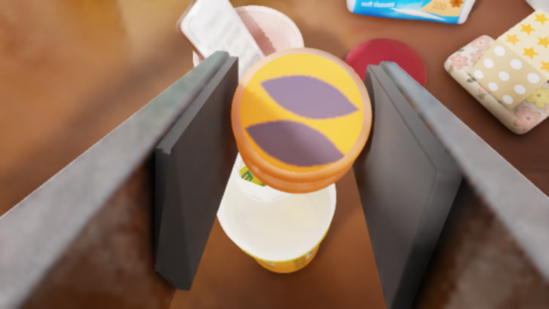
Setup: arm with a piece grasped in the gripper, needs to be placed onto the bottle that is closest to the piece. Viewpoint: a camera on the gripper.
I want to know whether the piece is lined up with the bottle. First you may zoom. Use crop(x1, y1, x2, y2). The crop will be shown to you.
crop(180, 0, 450, 270)
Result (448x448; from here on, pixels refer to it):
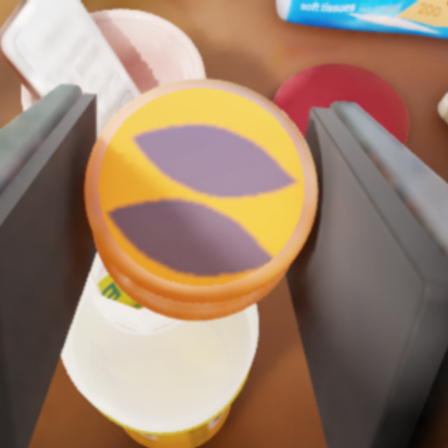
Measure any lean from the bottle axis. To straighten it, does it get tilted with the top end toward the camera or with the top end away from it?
Top away
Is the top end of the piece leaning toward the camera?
Yes
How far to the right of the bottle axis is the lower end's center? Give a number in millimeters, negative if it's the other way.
11.8
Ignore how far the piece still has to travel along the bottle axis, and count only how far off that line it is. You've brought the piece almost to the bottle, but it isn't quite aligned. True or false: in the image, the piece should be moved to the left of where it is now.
True
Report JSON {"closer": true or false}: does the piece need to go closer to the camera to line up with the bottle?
{"closer": false}
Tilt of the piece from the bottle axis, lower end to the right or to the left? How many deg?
0°
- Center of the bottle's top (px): x=138, y=255
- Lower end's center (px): x=195, y=219
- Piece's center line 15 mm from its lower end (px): x=199, y=194
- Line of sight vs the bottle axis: 21°
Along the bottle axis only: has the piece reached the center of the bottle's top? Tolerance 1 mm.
No
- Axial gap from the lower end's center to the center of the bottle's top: 32.5 mm
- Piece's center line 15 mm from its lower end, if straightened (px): x=195, y=176
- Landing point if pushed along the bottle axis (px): x=195, y=279
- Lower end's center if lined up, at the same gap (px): x=120, y=190
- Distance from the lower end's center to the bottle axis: 14.1 mm
